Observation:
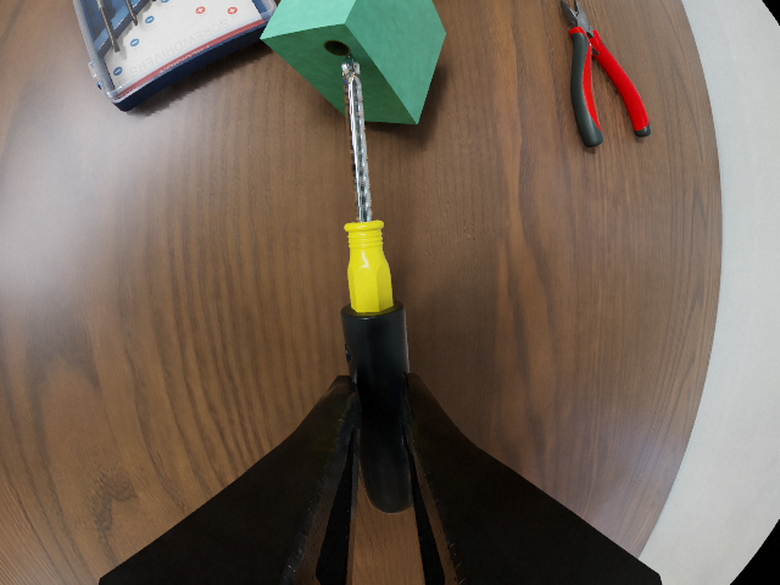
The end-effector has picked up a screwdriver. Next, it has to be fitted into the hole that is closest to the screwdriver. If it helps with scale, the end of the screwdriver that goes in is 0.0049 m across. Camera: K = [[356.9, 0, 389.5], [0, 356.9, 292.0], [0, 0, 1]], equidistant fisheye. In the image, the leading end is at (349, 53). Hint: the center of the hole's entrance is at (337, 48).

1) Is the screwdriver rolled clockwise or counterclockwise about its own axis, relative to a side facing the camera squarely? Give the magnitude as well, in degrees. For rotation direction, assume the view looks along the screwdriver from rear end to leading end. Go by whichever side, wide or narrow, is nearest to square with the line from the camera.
Can't tell exactly from this view: probably between 12 degrees counterclockwise and 44 degrees counterclockwise. I'd look again from closer, or from another side.
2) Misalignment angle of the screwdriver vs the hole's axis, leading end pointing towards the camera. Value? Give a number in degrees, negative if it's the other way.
+5
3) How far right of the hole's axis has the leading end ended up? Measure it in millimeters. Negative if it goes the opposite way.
+3.8
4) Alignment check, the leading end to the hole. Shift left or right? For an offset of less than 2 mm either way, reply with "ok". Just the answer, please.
left
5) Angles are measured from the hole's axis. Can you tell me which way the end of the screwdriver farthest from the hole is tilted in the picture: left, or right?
Right
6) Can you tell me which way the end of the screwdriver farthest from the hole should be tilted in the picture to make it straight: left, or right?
Left
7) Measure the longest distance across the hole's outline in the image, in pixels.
25 px
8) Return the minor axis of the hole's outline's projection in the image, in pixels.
13 px
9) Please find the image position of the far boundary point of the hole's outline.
(334, 54)
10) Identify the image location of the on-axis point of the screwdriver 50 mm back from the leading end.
(365, 231)
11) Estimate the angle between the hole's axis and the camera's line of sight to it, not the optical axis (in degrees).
57 degrees
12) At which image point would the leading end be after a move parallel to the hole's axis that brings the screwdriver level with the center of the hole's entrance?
(350, 51)
